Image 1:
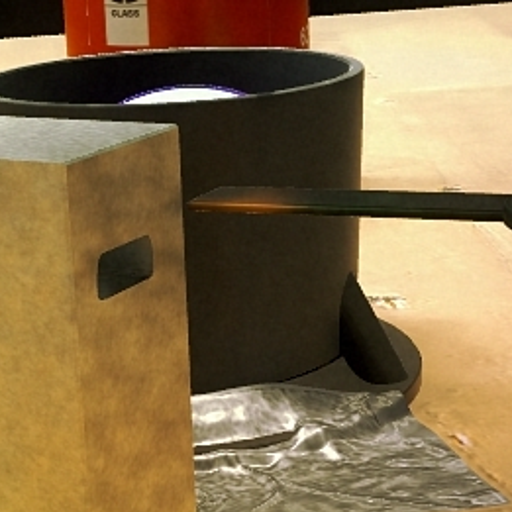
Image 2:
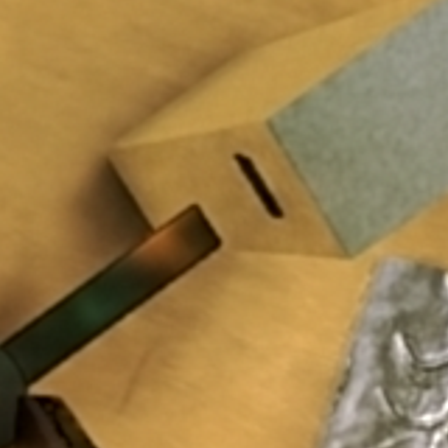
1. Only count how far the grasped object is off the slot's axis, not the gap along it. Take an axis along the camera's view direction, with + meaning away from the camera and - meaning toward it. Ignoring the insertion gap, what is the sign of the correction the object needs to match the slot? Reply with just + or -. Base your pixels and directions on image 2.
+
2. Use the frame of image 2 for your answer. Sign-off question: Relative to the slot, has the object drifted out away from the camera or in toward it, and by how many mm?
In toward the camera, 9.8 mm
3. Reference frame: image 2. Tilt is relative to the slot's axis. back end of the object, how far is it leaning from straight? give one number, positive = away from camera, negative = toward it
-2.3°
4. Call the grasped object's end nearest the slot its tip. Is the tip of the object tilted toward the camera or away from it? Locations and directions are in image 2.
away
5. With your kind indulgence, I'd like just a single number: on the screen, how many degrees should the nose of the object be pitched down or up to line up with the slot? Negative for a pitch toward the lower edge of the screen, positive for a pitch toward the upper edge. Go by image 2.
-1.9°
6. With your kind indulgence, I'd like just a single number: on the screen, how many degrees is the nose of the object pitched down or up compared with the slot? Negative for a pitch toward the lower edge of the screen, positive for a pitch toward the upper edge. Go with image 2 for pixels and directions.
+1.9°
